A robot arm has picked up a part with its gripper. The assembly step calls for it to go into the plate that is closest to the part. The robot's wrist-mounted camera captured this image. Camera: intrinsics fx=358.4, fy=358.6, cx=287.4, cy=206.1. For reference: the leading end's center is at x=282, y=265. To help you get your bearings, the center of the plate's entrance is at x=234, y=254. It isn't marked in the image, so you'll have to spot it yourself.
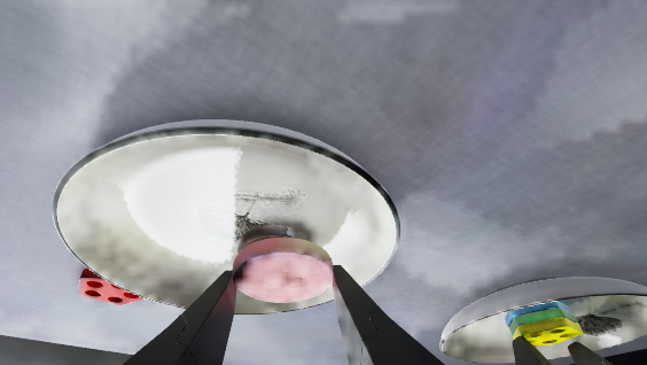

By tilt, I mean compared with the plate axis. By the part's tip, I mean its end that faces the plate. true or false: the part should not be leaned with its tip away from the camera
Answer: true

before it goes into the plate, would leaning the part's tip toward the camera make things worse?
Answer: no

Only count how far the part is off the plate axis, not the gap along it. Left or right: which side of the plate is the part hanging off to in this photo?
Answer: right

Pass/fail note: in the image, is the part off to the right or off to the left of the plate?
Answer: Off to the right

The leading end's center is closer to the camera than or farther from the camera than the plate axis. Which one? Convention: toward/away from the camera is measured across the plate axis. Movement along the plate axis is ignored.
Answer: Closer
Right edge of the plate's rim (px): x=387, y=259
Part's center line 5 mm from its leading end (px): x=282, y=275
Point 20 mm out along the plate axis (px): x=231, y=288
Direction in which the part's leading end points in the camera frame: [-0.01, -0.75, 0.66]
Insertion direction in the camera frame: [-0.01, -0.79, 0.61]
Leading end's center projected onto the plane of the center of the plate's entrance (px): x=282, y=227
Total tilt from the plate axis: 4°
